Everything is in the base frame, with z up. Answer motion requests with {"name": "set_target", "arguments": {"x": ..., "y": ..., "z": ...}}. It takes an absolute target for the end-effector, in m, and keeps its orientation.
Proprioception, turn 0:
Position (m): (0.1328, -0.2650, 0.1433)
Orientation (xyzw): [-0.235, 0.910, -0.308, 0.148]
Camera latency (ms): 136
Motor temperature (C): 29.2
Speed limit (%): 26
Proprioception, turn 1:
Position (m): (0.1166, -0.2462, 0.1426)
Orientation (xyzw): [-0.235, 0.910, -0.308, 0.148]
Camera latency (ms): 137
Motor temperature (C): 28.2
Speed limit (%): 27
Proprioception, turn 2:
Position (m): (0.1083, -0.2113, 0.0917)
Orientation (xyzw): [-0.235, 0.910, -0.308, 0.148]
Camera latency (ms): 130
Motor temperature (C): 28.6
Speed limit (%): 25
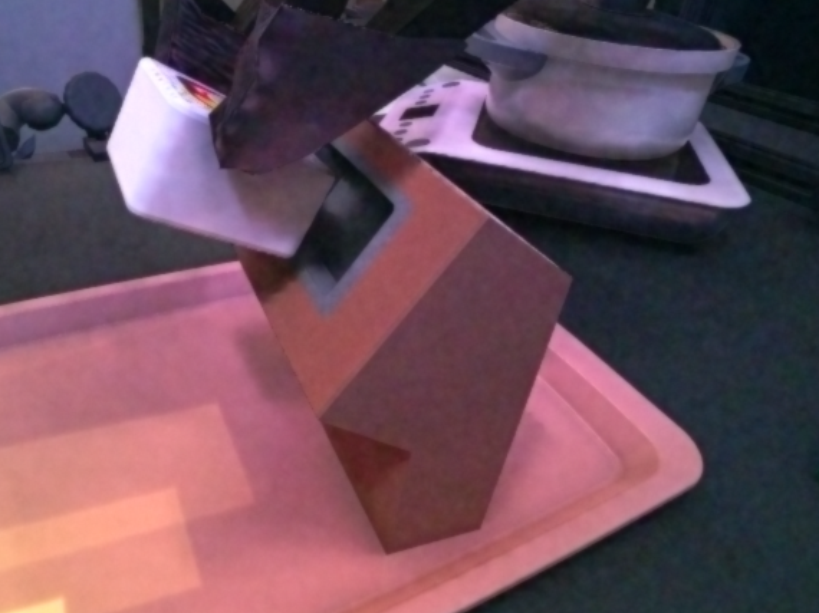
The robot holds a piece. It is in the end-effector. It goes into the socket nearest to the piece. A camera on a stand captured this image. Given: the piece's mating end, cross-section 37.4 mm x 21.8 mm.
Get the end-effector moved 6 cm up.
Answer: {"name": "set_target", "arguments": {"x": 0.1083, "y": -0.2113, "z": 0.1517}}
